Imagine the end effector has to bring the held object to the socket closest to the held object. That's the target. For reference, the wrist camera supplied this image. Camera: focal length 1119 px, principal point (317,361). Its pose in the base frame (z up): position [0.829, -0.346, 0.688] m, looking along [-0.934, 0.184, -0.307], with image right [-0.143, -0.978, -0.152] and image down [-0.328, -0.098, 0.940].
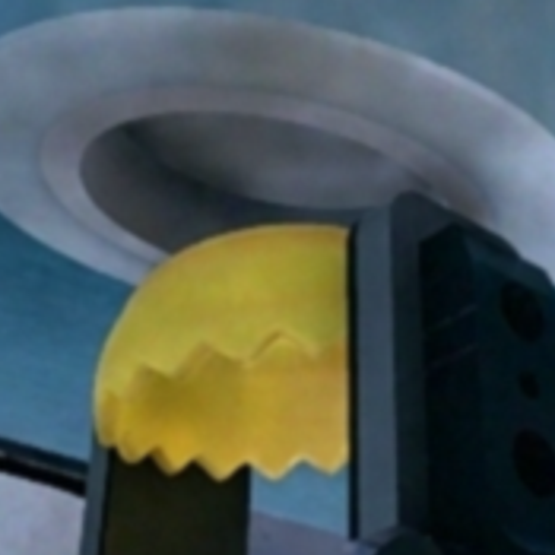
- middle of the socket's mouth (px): (266,212)
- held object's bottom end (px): (280,274)
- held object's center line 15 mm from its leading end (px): (290,383)
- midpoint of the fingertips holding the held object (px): (293,351)
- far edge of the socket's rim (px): (256,280)
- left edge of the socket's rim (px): (79,176)
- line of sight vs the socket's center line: 65°
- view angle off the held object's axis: 64°
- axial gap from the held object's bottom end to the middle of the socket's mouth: 5.6 mm
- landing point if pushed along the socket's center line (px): (287,234)
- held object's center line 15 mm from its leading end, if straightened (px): (260,385)
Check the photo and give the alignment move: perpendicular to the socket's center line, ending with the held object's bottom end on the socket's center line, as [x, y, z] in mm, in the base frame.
[6.2, 1.5, 0.0]
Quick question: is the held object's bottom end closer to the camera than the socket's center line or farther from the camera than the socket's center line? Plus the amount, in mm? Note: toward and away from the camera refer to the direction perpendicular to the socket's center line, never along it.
5.6 mm farther
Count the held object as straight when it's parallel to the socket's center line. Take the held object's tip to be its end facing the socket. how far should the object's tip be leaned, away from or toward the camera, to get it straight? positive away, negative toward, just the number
-5°
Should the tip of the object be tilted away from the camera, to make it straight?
No
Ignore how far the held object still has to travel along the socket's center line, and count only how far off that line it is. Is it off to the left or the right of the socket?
right
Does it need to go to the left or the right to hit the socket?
left
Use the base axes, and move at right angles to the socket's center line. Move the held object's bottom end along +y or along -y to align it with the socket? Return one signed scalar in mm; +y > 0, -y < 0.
+1.5
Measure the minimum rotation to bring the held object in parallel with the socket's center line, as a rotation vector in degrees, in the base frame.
[-15, -2, 0]
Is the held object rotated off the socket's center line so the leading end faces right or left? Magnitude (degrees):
14° left
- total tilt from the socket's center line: 15°
